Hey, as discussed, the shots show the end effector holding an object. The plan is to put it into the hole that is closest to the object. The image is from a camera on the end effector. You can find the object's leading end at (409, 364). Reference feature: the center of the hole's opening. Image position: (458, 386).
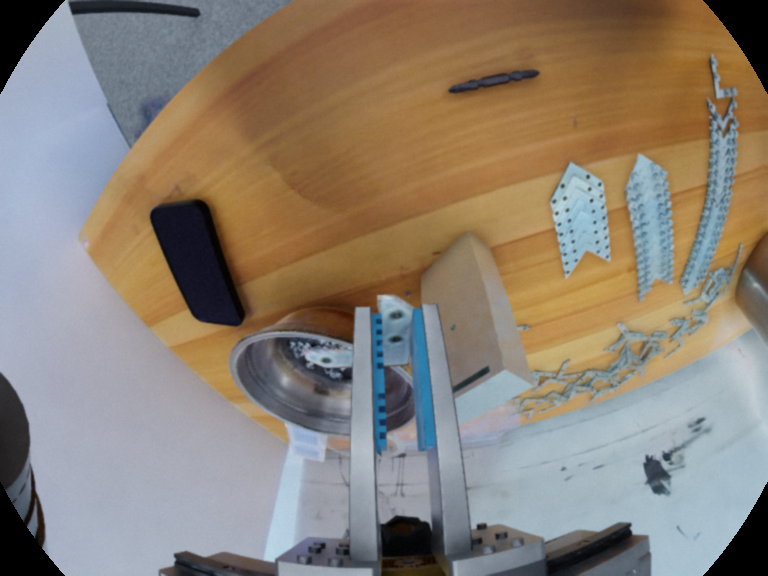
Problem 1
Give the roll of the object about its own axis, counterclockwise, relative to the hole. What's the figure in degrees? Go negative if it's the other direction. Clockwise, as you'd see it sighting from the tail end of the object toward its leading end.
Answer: -1
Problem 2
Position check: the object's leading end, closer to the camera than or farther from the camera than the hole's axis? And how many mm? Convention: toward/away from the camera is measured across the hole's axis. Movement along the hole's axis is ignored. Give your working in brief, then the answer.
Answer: Leading end at (409, 364), hole at (458, 386)
Gap along the axis ≈ 33.6 mm
Pushed straight in, it lands at (461, 388)
Its miss has a component of 2.8 px closer to the camera
Scale that way ≈ 1.24 px/mm
Offset = 2.8 / 1.24 = 2.3 mm
Answer: 2.3 mm closer
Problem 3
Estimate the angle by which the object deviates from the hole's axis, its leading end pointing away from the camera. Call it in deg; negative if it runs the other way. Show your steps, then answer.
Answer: If it were straight, the object would be seen about 61° from end-on
It's seen about 47° from end-on
Its tail end leans 61 - 47 = 14° closer to the camera, so its leading end points farther from the camera
Answer: 14
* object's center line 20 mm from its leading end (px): (377, 348)
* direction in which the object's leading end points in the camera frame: [0.72, 0.47, 0.52]
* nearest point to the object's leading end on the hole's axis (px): (407, 362)
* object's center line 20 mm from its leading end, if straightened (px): (372, 345)
